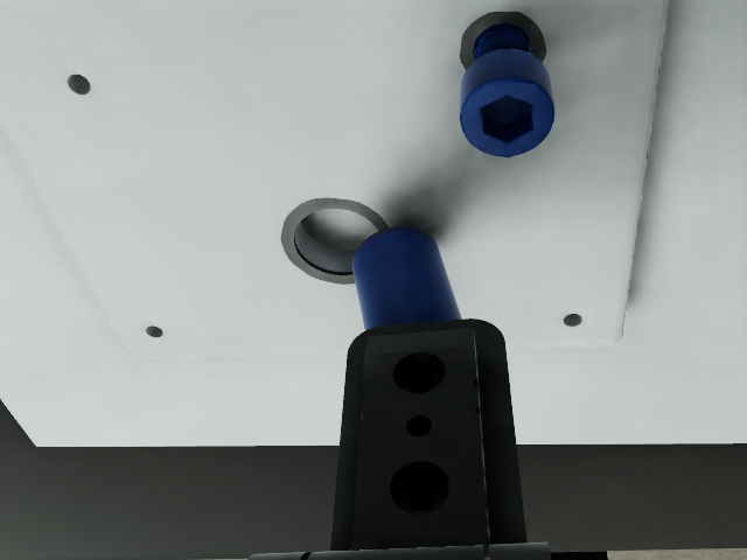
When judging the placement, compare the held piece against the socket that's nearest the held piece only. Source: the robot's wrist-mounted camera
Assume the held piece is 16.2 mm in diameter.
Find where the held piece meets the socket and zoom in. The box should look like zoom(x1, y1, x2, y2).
zoom(170, 110, 500, 440)
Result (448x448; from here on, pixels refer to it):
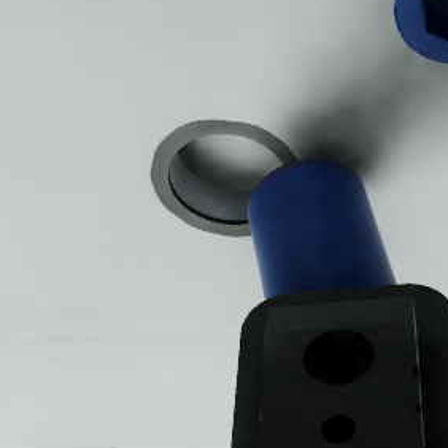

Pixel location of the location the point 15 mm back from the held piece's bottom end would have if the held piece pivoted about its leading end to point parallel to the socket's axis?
(299, 284)

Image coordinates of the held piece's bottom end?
(306, 203)

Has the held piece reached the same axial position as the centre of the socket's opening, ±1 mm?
no

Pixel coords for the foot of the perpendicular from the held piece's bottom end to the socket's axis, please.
(223, 209)

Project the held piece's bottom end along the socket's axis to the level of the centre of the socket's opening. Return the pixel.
(308, 175)

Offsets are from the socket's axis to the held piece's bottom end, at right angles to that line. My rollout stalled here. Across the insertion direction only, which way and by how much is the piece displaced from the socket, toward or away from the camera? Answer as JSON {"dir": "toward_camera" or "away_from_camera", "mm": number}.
{"dir": "toward_camera", "mm": 3}

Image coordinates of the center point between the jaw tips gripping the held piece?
(361, 427)

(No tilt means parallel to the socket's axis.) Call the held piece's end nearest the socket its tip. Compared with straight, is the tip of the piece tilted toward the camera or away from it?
The tip is tilted 4° away from the camera.

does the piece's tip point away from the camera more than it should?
yes

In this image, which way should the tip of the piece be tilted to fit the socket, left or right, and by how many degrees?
Right, 13 degrees

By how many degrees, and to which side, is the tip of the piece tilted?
13° to the left

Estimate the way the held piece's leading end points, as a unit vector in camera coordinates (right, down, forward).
[-0.15, -0.66, 0.73]

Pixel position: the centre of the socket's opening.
(228, 181)
